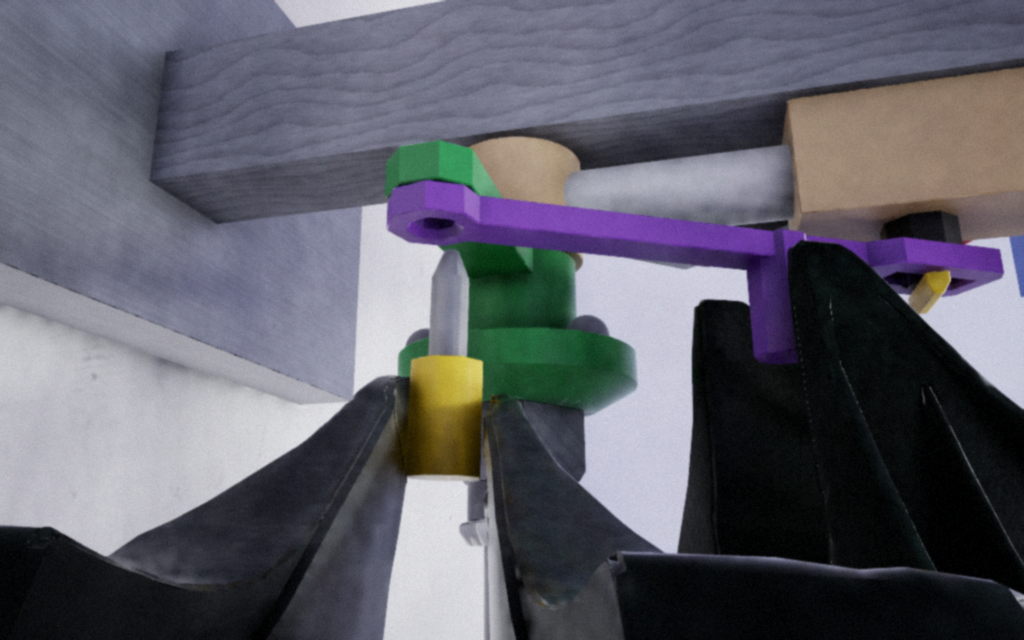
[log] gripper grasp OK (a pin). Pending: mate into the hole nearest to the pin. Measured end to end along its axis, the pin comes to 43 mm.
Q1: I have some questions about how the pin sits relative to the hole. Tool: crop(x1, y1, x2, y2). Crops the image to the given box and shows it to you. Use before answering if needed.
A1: crop(370, 150, 630, 410)
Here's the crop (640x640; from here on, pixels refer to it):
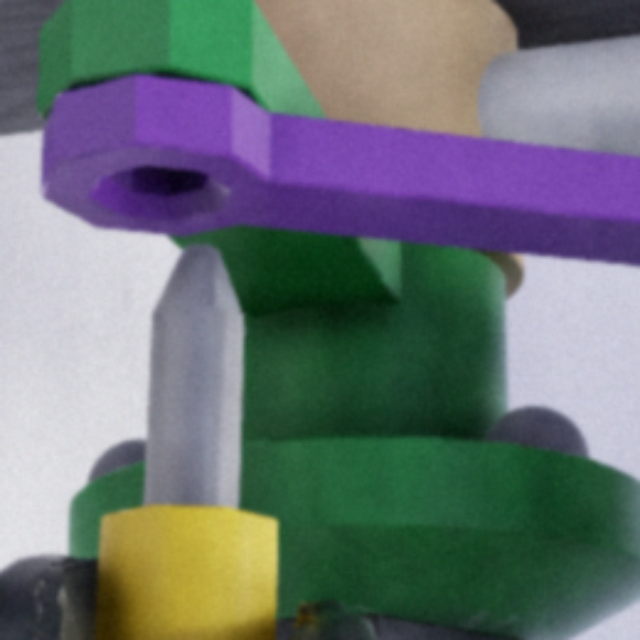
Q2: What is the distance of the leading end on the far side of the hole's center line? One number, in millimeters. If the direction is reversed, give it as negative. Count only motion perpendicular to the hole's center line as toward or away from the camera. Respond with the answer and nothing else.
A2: -2.1
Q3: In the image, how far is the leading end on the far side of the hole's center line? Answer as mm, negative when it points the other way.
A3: -2.1
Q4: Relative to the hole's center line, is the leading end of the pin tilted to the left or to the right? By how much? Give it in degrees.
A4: Right, 1°
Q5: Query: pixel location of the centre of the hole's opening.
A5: (160, 192)
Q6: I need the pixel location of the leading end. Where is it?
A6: (201, 248)
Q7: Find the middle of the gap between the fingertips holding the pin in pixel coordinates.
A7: (179, 557)
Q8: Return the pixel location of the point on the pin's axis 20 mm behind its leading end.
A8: (192, 498)
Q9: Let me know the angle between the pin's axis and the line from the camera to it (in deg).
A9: 70°
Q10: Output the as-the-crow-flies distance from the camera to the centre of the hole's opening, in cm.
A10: 16.0 cm
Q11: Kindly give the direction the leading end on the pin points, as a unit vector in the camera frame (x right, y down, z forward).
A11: [0.01, -0.96, 0.27]
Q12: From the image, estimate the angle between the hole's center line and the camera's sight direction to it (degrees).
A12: 68°
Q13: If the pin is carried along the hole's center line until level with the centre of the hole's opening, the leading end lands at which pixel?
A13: (202, 184)
